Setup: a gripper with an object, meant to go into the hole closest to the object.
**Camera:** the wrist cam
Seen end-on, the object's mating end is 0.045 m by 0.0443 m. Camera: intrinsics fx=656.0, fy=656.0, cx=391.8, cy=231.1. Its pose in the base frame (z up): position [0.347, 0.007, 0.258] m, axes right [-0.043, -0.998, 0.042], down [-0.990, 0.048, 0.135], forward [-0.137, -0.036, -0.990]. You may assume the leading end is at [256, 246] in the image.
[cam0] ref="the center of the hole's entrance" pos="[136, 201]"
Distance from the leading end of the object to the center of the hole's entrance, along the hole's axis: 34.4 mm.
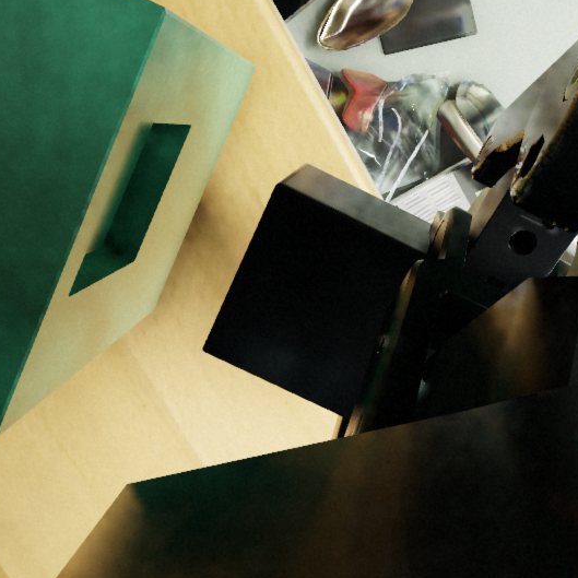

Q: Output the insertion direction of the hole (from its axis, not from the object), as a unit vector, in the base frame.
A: [0.46, 0.89, 0.00]
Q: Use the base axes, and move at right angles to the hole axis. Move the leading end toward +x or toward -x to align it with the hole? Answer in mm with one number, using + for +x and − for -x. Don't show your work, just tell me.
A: -3
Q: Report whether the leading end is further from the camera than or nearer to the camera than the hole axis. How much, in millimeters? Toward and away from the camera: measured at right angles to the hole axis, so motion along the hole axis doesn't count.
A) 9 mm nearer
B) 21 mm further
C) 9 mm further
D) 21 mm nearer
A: A
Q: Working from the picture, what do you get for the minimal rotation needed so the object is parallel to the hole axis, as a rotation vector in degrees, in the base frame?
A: [0, 0, 1]
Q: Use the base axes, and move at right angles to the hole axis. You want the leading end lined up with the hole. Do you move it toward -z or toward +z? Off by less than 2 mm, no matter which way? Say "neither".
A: -z
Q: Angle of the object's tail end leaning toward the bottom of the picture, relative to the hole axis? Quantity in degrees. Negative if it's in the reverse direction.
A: 1
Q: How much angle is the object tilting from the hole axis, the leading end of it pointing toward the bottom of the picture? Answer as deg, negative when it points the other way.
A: -1
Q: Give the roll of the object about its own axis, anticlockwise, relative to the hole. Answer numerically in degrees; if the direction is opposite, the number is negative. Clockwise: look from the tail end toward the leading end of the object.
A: 4
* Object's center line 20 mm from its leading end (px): [327, 278]
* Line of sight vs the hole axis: 75°
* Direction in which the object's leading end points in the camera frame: [-0.90, -0.43, -0.09]
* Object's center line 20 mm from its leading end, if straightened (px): [327, 277]
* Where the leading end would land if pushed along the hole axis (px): [130, 190]
